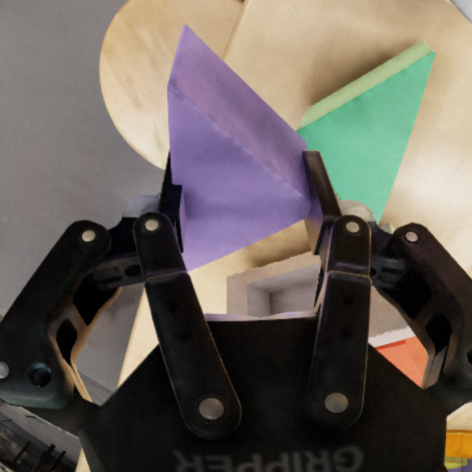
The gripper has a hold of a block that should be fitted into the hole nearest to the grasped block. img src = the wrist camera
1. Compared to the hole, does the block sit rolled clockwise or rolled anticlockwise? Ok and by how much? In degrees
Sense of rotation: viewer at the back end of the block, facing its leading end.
Anticlockwise, 4°

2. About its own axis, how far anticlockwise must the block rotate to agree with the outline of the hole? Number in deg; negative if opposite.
-4

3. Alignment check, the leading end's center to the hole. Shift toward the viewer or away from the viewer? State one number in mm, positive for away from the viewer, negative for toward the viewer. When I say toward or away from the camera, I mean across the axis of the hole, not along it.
0.5

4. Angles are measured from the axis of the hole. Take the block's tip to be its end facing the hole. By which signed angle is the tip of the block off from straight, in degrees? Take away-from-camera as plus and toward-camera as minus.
-5°

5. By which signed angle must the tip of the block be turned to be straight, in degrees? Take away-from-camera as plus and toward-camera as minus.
+5°

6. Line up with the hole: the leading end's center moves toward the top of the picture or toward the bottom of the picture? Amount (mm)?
Down, 24.9 mm

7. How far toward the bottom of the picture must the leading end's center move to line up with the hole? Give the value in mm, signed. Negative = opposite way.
24.9
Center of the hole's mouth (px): (301, 299)
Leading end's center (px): (243, 211)
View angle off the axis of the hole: 33°
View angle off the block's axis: 51°
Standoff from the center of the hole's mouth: 75.5 mm
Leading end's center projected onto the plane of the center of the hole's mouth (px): (322, 262)
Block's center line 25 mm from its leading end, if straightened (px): (205, 185)
